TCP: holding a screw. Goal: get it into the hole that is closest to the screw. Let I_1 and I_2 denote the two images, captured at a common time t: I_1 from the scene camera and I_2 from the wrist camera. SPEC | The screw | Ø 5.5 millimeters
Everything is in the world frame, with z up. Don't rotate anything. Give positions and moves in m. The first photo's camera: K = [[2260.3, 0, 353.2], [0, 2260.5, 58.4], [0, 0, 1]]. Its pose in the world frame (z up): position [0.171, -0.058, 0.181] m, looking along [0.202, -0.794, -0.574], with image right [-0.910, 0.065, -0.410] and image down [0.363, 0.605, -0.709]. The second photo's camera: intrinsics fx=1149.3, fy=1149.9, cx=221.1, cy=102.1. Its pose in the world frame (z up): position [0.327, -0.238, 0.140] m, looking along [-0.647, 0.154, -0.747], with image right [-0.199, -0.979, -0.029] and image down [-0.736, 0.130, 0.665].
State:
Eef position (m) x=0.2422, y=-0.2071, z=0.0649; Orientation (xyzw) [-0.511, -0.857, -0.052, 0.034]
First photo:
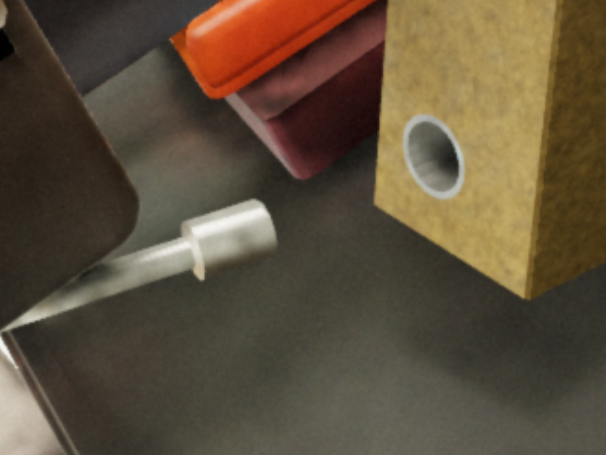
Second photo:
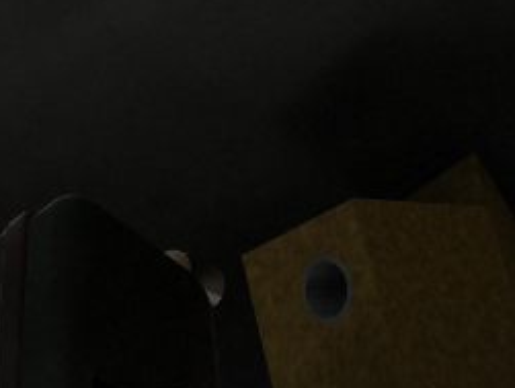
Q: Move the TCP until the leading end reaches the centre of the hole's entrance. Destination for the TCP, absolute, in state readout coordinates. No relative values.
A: x=0.2283, y=-0.2194, z=0.0556
